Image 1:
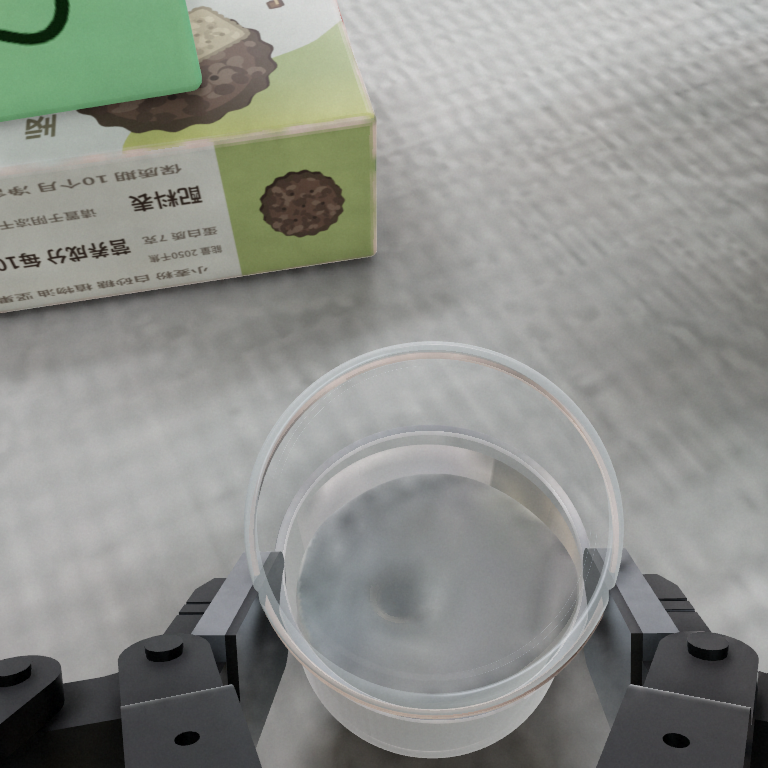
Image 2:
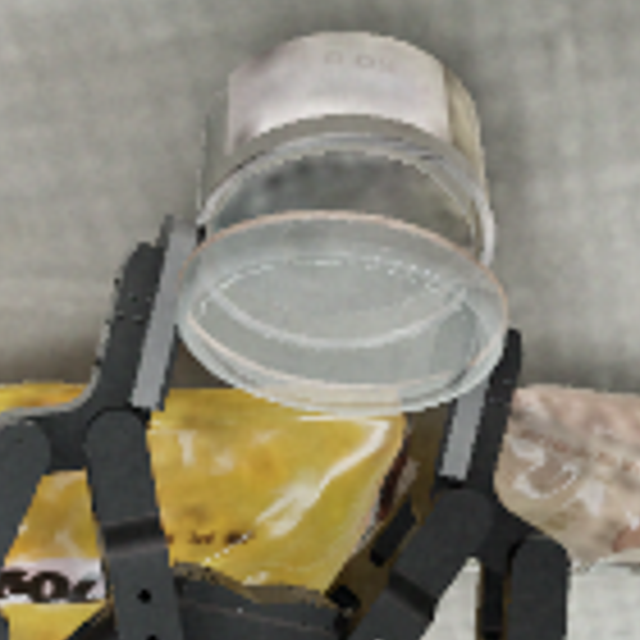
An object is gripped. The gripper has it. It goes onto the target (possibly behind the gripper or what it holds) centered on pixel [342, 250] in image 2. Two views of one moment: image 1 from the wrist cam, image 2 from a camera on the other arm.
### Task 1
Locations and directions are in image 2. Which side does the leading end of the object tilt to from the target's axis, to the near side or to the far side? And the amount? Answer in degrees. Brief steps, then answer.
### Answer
If it were straight, the object would be seen about 47° from end-on
It's seen about 58° from end-on
Its back end leans 58 - 47 = 11° to the far side, so its leading end points to the near side
=> Near side, 11 degrees

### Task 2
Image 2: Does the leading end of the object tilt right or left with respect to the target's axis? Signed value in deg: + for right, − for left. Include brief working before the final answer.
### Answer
Leading end at (341, 304)
10 mm back along its center line: (336, 348)
If it were straight, that would be at (342, 342)
The difference has a component of 6.5 px left
At about 5.34 px/mm, that's 6.5 / 5.34 = 1.2 mm
Its back end leans asin(1.2 / 10) = 7° that way, so its leading end points right
=> 7

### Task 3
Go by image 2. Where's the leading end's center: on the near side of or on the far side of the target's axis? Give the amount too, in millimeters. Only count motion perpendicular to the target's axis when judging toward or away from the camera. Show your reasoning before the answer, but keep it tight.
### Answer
Image 2: leading end at (341, 304), target at (342, 250)
Image 1: leading end at (431, 520), target at (432, 555)
Let g be the gap along the axis, d the offset away from image 2's camera, and s the offset to the right in image 2
s ≈ -0.7 mm
In image 2 it looks 10.2 mm out along the axis: 0.71 g + 0.7 d = 10.2
In image 1 it looks 5.9 mm out along the axis: 0.43 g - 0.83 d + 0.36 s = 5.9
Solving: g = 14.3 mm, d = 0.0 mm
=> 0.0 mm
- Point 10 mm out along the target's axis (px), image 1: (434, 530)
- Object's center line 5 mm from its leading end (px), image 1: (430, 512)
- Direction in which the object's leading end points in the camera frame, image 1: [0.07, 0.40, 0.91]
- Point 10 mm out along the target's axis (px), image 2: (344, 287)
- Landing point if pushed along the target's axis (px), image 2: (339, 250)
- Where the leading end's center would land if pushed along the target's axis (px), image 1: (429, 556)

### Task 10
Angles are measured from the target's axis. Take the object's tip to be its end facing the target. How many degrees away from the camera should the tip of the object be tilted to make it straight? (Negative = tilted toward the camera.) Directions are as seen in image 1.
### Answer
-13°

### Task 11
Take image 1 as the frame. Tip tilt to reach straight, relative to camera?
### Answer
13° toward the camera.
